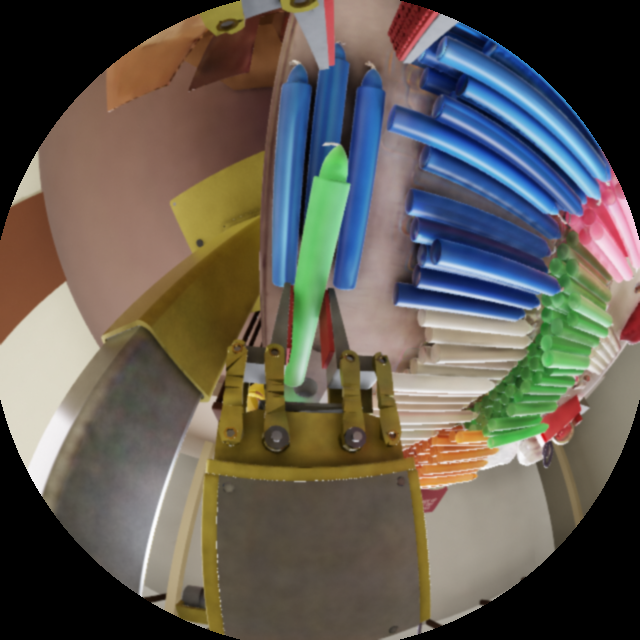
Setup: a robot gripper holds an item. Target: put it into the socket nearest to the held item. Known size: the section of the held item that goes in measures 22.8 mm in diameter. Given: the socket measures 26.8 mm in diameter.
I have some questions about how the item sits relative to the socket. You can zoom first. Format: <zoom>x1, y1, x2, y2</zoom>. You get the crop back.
<zoom>250, 310, 350, 410</zoom>
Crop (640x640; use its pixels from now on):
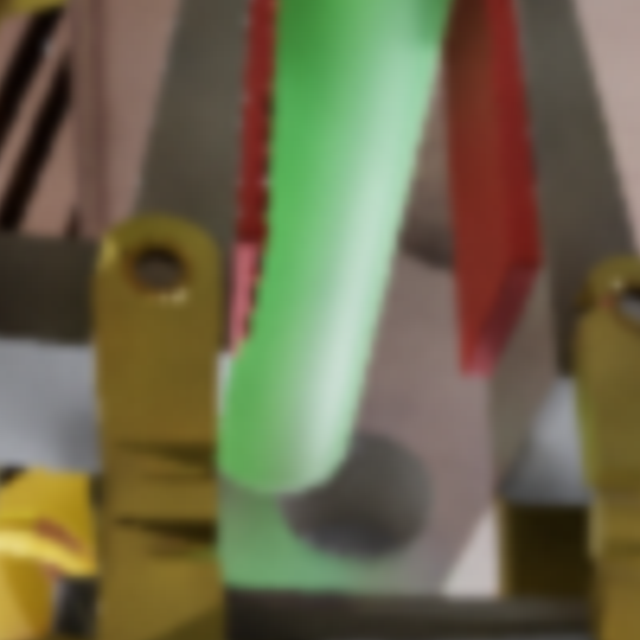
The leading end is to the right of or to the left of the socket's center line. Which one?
left
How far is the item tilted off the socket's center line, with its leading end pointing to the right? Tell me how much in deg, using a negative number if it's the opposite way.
-5
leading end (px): (274, 438)
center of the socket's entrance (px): (355, 493)
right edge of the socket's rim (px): (435, 497)
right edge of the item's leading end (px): (345, 446)
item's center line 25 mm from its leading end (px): (293, 332)
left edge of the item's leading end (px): (202, 428)
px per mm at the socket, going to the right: 6.0
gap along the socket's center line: 16.1 mm
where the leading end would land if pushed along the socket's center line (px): (273, 496)
